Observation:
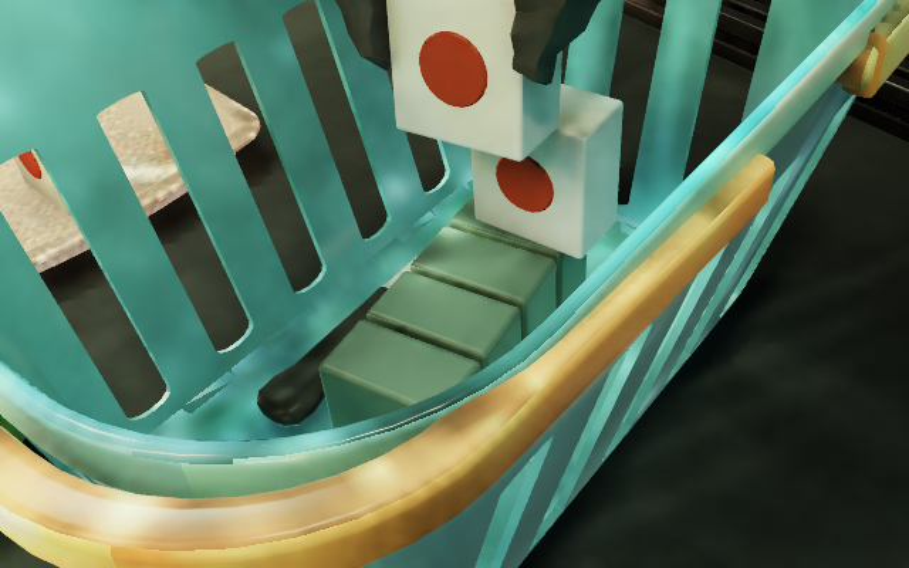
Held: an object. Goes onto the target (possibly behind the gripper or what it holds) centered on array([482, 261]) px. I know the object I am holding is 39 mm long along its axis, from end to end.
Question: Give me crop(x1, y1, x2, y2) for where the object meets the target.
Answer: crop(220, 0, 640, 420)
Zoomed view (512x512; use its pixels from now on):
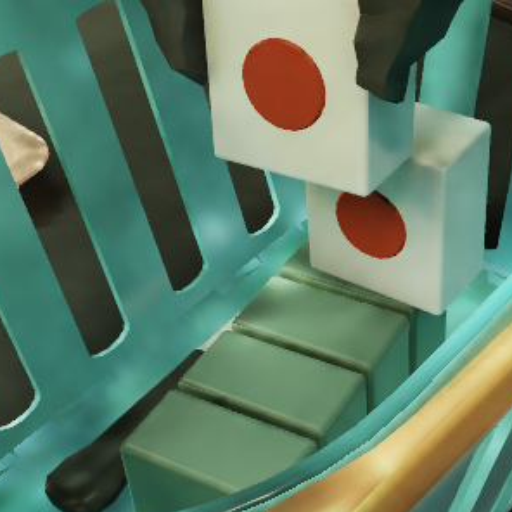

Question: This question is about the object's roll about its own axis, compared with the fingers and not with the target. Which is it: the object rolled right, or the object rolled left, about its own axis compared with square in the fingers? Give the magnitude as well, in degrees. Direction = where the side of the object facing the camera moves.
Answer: 0°

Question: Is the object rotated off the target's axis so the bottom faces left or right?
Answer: left

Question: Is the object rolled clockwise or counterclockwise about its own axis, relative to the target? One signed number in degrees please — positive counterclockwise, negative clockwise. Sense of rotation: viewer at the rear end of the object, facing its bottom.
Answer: -1

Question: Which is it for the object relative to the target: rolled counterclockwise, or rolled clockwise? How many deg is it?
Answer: clockwise, 1°

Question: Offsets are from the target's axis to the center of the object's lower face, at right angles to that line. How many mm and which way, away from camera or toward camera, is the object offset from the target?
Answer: 1.9 mm away from the camera.

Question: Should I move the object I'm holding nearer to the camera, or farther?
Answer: I should move it nearer.

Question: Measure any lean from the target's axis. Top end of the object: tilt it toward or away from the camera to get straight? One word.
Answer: toward

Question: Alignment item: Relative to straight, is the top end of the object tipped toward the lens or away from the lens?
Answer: The top end is tipped 4° away from the lens.
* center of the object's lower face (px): (313, 156)
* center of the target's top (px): (319, 318)
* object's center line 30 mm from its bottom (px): (310, 11)
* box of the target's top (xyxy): [227, 272, 411, 369]
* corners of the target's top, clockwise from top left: (272, 272), (411, 314), (371, 369), (227, 321)
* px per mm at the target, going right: 4.5
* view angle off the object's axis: 62°
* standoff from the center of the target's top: 40.8 mm
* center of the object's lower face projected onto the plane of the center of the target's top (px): (322, 312)
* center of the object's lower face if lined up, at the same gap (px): (309, 162)
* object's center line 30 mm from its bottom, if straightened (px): (305, 16)
